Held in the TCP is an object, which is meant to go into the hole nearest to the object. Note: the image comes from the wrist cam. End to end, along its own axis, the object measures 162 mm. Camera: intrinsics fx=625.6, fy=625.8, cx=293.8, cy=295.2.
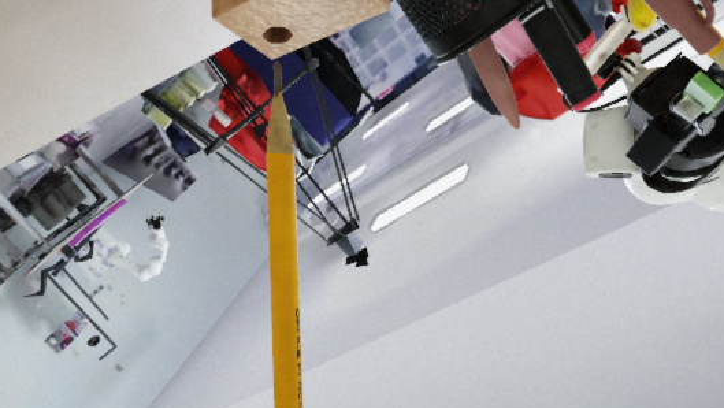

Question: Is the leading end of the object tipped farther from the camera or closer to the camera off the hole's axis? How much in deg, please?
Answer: Closer, 5 degrees
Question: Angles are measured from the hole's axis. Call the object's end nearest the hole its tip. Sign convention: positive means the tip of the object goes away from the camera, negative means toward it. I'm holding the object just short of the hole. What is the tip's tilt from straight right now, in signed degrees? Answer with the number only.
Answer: -5
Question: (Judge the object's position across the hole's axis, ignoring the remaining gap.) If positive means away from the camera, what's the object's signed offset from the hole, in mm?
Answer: -2 mm
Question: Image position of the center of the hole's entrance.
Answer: [277, 35]
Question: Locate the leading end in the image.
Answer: [277, 61]
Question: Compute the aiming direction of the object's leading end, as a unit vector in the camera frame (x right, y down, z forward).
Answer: [-0.03, -1.00, 0.08]
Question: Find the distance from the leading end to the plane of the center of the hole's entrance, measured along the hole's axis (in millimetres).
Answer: 9 mm
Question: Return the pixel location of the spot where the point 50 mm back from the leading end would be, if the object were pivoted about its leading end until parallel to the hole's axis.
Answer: [283, 243]
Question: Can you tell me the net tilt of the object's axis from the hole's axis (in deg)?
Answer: 5 degrees
